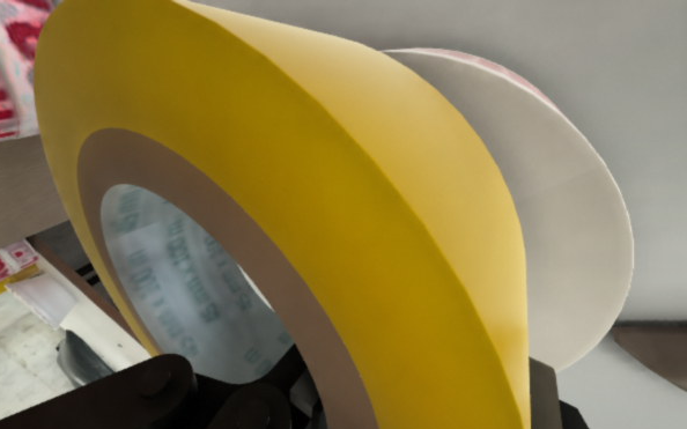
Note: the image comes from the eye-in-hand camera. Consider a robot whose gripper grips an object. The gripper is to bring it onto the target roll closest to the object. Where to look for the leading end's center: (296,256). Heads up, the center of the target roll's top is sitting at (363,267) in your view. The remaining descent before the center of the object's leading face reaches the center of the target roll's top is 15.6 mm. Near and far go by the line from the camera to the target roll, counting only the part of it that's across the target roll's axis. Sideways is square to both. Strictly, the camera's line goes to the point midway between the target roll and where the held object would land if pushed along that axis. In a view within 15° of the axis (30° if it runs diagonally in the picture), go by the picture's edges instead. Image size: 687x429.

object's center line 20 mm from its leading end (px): (255,288)
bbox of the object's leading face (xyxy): [181, 35, 525, 400]
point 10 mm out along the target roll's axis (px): (353,284)
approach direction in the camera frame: [0.48, -0.51, 0.71]
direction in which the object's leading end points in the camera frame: [0.55, -0.41, 0.72]
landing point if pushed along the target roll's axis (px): (316,234)
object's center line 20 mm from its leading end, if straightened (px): (260,294)
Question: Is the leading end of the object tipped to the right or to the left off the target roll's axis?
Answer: right
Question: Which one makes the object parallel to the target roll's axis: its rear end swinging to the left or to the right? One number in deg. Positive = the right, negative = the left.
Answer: 7
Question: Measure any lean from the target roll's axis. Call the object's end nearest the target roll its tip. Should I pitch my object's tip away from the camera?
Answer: No.
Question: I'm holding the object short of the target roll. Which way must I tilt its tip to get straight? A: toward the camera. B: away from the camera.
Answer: A
